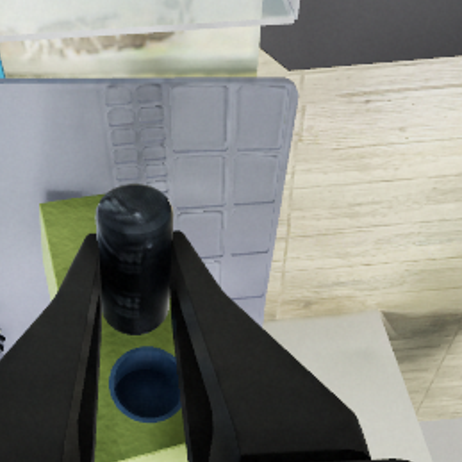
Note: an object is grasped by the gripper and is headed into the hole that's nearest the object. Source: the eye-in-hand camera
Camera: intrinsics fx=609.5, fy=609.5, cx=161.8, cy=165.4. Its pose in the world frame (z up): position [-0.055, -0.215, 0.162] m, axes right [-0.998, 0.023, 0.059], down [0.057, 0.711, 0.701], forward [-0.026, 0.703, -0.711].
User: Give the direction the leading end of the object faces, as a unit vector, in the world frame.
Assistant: [0.05, 0.99, 0.09]
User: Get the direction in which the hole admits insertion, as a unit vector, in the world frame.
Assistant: [0.12, 0.99, 0.00]
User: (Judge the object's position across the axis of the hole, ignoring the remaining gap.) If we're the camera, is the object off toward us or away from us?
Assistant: away from us
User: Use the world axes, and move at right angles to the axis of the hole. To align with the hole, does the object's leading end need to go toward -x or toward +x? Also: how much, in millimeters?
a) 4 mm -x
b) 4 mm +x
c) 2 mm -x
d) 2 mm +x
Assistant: a
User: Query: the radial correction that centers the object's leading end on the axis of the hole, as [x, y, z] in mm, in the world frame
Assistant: [-4.5, 0.5, 14.1]
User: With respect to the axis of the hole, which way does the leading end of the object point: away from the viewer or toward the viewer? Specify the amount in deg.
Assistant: 4 degrees toward
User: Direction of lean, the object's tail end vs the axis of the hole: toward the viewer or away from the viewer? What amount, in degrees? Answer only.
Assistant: 4 degrees away
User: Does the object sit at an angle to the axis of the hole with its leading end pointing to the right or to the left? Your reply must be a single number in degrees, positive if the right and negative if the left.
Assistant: 5
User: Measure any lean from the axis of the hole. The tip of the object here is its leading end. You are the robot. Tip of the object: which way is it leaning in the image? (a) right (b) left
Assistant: a
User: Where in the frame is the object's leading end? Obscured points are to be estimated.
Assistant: [135, 310]
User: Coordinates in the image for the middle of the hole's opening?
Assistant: [148, 383]
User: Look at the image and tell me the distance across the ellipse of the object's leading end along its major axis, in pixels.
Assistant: 65
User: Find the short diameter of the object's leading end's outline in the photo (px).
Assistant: 53
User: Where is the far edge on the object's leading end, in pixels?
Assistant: [139, 284]
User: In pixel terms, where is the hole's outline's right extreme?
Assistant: [183, 388]
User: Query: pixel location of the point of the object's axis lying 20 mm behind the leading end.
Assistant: [134, 263]
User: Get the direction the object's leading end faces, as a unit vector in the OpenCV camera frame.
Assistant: [-0.02, 0.77, 0.63]
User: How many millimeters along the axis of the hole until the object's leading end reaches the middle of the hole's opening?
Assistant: 16 mm
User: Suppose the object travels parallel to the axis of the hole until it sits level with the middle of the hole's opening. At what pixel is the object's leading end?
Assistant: [131, 338]
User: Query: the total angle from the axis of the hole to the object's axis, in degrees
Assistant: 7
